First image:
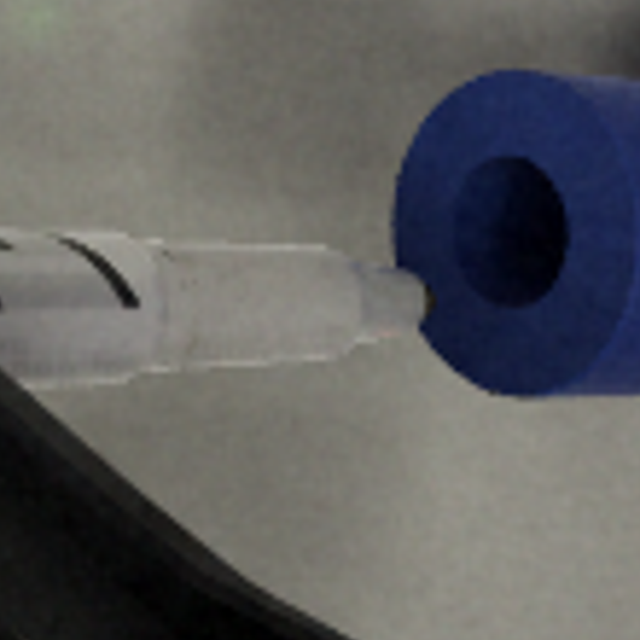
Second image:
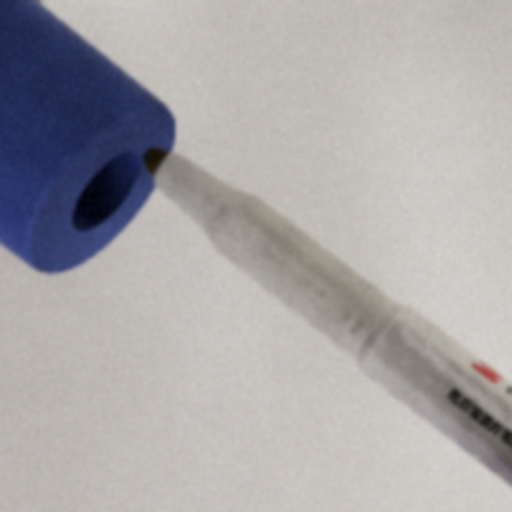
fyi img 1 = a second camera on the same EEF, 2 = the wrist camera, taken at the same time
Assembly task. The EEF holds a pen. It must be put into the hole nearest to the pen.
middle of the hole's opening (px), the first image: (508, 231)
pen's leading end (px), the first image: (428, 300)
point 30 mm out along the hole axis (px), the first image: (220, 221)
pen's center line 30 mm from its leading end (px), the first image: (132, 306)
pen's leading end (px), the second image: (146, 153)
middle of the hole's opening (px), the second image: (107, 192)
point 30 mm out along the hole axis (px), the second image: (325, 358)
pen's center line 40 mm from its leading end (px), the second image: (440, 380)
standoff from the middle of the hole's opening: 2.4 mm
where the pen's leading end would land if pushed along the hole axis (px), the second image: (127, 137)
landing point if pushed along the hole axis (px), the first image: (449, 300)
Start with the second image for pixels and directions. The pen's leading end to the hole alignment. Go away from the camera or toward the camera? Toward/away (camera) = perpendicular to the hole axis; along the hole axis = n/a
away
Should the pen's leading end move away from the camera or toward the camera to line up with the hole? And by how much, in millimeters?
away, 4.9 mm
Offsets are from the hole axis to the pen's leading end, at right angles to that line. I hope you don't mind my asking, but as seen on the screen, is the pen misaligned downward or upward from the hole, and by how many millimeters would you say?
Upward, 6.2 mm
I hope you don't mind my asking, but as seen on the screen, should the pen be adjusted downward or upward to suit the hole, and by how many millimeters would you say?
Downward, 6.2 mm
